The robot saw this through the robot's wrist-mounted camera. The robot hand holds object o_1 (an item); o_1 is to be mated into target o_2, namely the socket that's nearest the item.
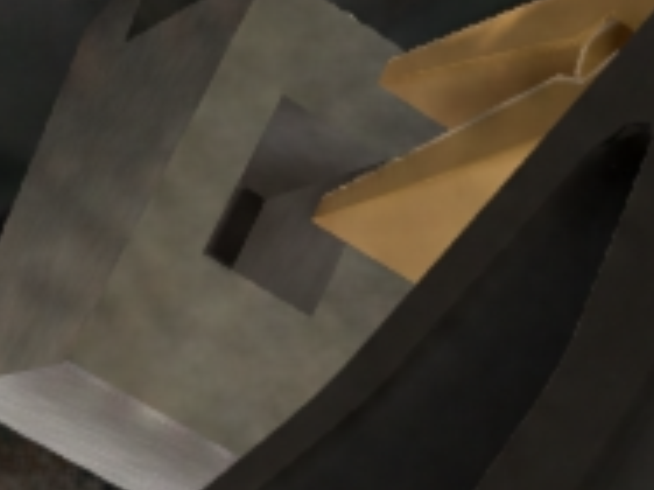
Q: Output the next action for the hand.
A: Move the item 2.2 mm to the near side. Then slide it straight in.
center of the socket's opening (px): [297, 205]
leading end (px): [403, 171]
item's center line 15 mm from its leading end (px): [494, 142]
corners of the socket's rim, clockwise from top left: [282, 93], [386, 160], [312, 318], [202, 253]
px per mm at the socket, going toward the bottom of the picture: 11.6
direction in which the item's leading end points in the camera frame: [-0.45, 0.15, 0.88]
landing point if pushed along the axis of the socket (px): [319, 198]
